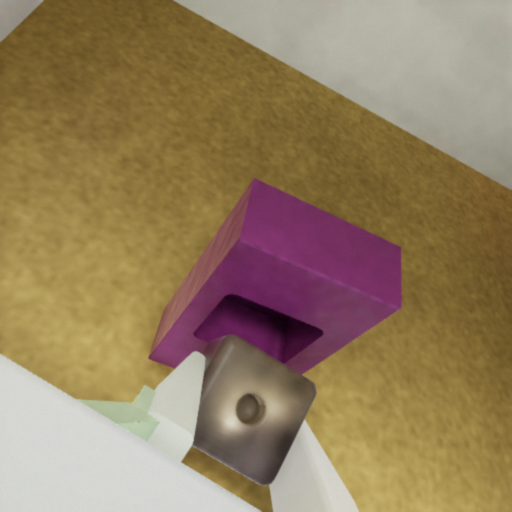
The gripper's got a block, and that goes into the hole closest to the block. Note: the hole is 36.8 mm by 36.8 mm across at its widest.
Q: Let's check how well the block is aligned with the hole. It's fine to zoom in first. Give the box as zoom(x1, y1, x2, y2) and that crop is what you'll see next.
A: zoom(130, 260, 380, 510)
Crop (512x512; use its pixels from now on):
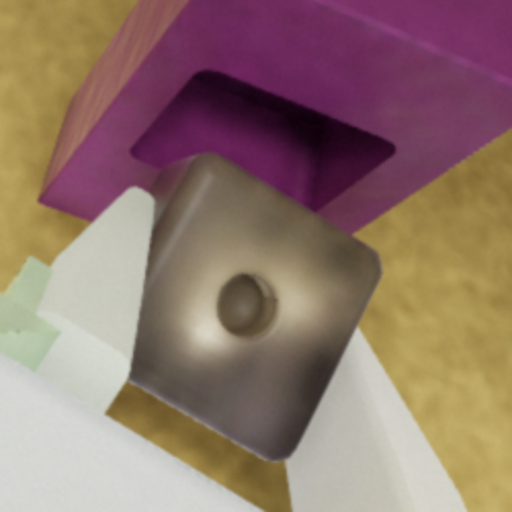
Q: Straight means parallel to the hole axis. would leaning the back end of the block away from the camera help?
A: no
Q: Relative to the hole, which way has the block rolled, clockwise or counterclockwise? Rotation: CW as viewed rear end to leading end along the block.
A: counterclockwise
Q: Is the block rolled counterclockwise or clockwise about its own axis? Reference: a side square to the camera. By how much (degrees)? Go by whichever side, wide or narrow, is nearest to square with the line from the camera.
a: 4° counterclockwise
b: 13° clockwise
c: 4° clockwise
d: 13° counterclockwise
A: b
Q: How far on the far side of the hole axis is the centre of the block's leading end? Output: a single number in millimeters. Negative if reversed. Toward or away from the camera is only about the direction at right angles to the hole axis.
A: 0
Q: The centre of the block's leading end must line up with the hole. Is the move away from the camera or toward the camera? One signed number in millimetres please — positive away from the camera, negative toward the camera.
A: 0
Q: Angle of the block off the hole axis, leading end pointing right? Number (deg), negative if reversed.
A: 18
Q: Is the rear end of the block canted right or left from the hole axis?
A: left
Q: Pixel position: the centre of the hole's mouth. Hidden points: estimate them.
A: x=257, y=151
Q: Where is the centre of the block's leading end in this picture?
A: x=272, y=203
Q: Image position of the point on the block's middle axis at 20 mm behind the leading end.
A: x=213, y=312
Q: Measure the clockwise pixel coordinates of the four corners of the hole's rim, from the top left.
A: x=202, y=64, x=404, y=146, x=302, y=222, x=124, y=155
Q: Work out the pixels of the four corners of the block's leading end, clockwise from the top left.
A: x=169, y=157, x=209, y=144, x=393, y=257, x=323, y=251
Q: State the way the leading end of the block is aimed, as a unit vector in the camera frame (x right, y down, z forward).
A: [0.48, -0.82, 0.31]
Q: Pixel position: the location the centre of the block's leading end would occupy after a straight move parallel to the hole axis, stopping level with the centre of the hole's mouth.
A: x=280, y=156
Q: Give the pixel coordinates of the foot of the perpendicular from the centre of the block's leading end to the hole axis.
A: x=248, y=198
